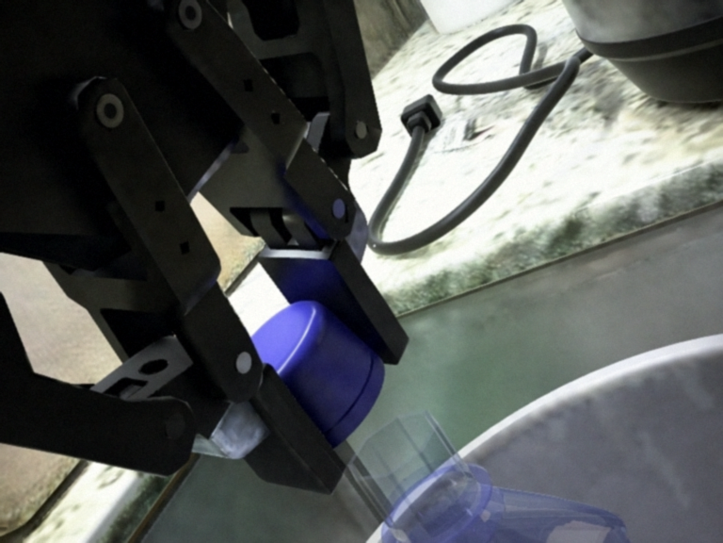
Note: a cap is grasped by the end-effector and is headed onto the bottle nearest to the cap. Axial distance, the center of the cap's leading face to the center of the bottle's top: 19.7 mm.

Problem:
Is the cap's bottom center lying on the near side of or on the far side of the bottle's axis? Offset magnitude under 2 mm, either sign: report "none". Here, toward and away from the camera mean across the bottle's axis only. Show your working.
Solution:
Bottom at (333, 406), bottle at (392, 444)
Gap along the axis ≈ 19.7 mm
Pushed straight on, it lands at (376, 468)
Its miss has a component of 10.0 px to the near side
Scale that way ≈ 1.86 px/mm
Offset = 10.0 / 1.86 = 5.4 mm
Answer: near side
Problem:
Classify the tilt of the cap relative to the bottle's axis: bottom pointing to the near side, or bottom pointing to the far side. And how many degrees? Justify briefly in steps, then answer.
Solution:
If it were straight, the cap would be seen about 67° from end-on
It's seen about 63° from end-on
Its back end leans 67 - 63 = 4° to the near side, so its bottom points to the far side
Answer: far side, 4°
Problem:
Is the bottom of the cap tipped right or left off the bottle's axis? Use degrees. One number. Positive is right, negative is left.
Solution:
11
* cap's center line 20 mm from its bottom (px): (275, 353)
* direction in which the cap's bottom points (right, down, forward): [0.65, 0.66, 0.38]
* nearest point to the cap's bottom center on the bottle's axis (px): (350, 383)
